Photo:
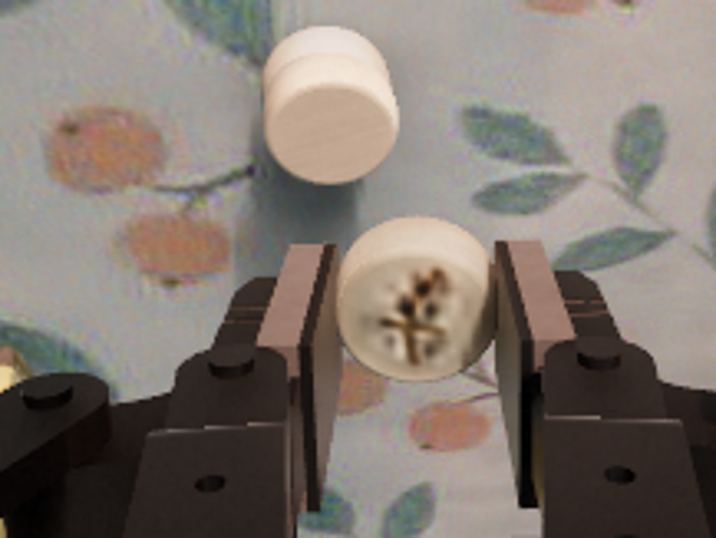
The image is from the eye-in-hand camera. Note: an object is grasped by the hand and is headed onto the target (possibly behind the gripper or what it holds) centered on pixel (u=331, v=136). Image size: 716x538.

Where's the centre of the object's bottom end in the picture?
(417, 281)
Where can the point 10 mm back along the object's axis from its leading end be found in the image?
(416, 319)
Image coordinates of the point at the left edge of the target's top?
(264, 142)
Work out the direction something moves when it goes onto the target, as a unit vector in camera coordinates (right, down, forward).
[-0.09, -0.59, 0.80]
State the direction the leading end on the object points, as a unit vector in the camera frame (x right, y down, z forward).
[0.01, -0.42, 0.91]
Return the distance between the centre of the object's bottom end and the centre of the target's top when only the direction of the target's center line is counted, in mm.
37.8 mm
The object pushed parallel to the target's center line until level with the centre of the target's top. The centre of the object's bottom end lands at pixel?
(397, 133)
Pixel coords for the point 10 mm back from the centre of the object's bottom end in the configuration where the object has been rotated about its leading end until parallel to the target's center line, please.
(423, 330)
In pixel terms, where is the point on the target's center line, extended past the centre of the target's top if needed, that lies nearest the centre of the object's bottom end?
(338, 286)
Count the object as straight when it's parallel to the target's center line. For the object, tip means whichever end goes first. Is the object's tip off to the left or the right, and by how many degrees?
The right, 5°
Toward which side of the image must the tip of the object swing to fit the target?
Left
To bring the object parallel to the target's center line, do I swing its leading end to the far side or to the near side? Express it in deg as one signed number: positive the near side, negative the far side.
+12
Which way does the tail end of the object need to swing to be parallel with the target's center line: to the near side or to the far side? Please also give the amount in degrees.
Far side, 12 degrees
